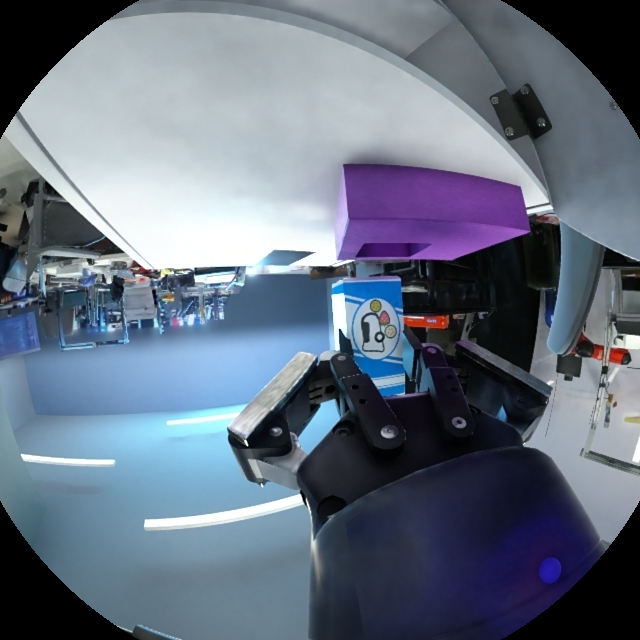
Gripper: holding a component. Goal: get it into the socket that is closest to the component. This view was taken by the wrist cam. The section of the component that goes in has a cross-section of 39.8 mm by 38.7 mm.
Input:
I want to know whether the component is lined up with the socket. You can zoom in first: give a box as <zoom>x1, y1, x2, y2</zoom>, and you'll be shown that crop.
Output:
<zoom>270, 220, 460, 410</zoom>
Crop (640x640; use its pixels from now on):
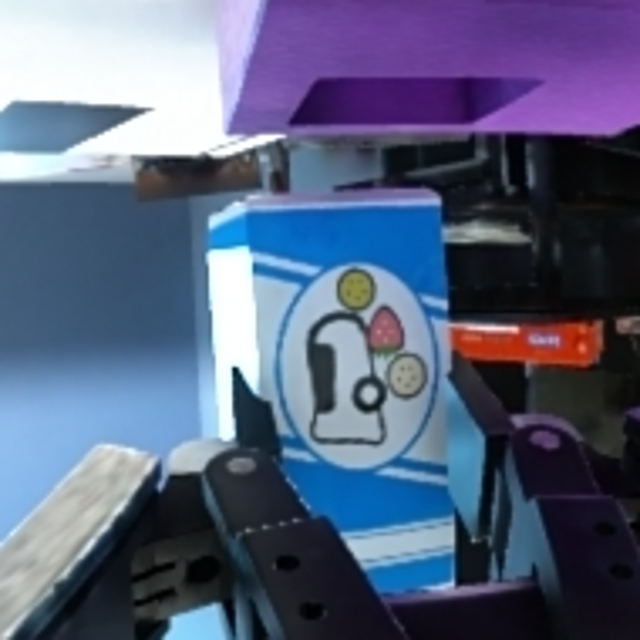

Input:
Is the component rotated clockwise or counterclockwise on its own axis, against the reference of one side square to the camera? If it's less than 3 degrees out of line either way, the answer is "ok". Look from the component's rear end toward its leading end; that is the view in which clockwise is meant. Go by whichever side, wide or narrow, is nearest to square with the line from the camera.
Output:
Clockwise

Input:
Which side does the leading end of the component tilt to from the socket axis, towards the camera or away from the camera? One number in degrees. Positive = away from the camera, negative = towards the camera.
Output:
-1

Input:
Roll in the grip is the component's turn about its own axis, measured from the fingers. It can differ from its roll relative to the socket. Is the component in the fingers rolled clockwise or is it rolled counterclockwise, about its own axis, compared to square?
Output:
Clockwise

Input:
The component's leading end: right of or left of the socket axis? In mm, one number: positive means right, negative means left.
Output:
-19.4

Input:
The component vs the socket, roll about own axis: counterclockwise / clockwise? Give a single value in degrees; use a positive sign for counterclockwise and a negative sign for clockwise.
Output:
-8

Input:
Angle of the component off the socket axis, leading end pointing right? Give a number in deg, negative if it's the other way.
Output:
-1

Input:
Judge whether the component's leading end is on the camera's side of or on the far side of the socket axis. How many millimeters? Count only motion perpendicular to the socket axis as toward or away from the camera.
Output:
Unclear from this view: somewhere between 2.0 mm to the far side and 15.0 mm to the far side. I'd look again from closer, or from another side.

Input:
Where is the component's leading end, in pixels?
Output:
(315,200)

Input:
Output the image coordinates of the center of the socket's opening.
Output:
(407,103)

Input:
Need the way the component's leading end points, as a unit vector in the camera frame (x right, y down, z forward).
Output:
[-0.08, -1.00, -0.06]

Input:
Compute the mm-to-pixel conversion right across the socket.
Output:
5.2

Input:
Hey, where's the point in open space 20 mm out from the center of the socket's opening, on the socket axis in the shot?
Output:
(415,208)

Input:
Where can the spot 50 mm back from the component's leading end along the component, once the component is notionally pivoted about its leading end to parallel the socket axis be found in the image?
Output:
(326,446)

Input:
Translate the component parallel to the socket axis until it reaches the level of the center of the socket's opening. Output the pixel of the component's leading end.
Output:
(310,120)
